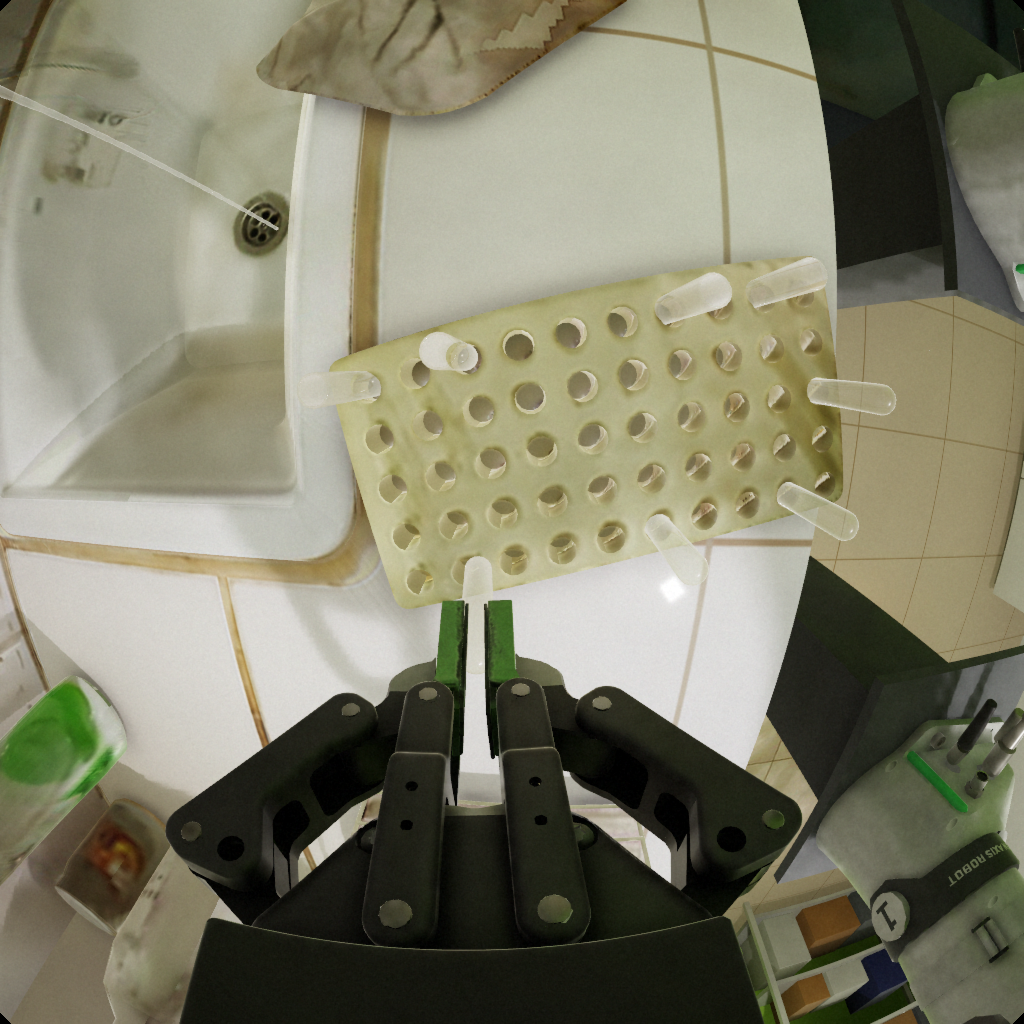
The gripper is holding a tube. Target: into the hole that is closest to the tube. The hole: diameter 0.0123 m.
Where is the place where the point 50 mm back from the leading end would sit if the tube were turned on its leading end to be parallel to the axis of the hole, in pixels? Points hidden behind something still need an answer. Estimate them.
(465, 627)
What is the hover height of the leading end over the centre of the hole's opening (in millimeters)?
3.4 mm
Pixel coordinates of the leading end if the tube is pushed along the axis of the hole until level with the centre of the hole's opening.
(478, 565)
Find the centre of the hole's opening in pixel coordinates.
(466, 572)
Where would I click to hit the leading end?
(478, 568)
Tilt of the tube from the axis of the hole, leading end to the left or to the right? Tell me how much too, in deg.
Left, 4 degrees
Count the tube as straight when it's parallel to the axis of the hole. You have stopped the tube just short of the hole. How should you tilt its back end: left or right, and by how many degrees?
Left, 4°
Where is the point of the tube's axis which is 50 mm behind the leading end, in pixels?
(476, 628)
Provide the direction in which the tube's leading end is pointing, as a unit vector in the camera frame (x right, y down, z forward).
[-0.05, -0.29, 0.96]
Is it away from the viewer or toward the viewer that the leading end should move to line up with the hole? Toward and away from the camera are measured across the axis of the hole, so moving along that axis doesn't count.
Away
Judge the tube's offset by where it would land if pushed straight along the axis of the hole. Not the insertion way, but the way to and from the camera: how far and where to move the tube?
4.8 mm farther from the camera
